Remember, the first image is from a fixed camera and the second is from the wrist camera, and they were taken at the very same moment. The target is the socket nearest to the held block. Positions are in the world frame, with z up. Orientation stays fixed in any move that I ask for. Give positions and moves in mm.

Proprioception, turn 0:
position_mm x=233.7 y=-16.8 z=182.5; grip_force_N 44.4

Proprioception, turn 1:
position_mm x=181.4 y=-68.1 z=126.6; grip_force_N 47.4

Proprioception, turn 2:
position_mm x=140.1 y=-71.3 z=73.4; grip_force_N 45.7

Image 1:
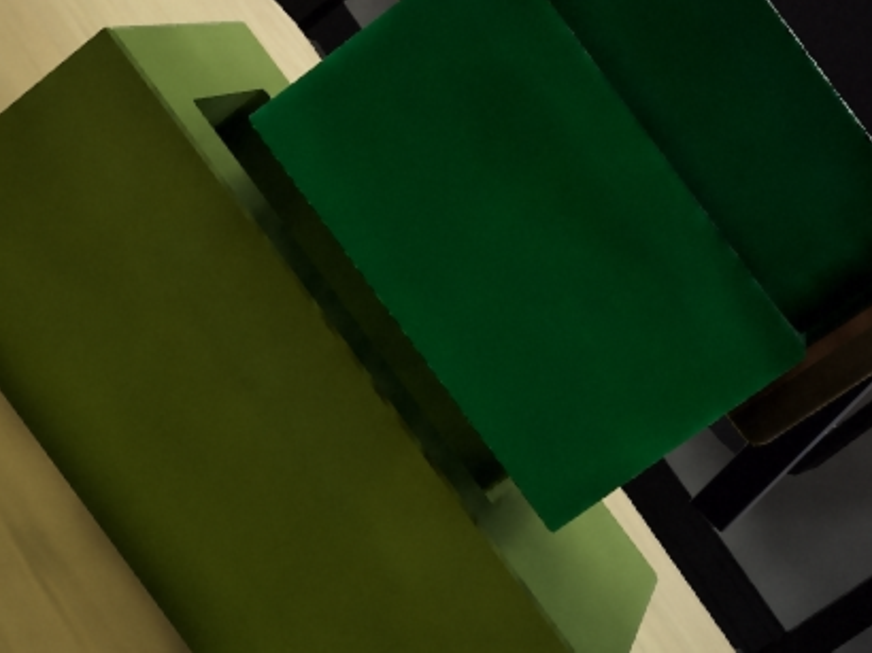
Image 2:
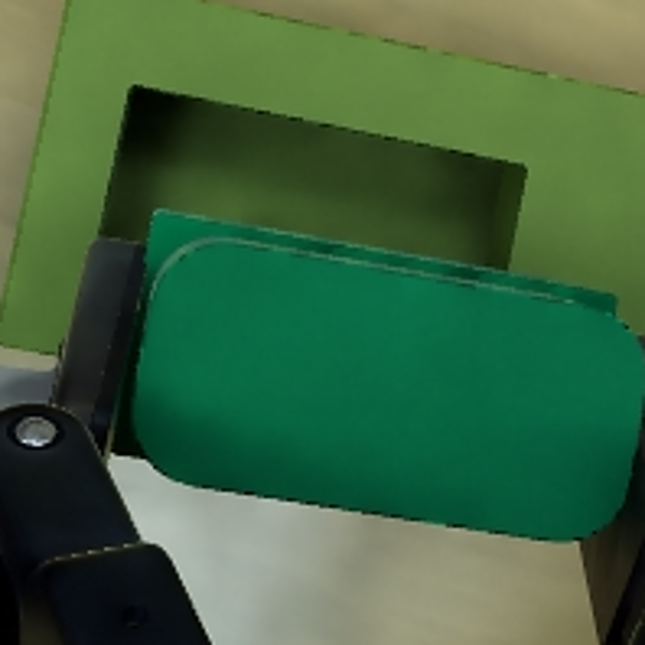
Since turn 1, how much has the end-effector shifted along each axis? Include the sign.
x=-41.3 y=-3.2 z=-53.2
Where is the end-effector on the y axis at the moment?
-71.3 mm
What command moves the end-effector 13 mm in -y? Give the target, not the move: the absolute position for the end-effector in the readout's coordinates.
x=140.1 y=-84.3 z=73.4
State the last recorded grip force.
45.7 N
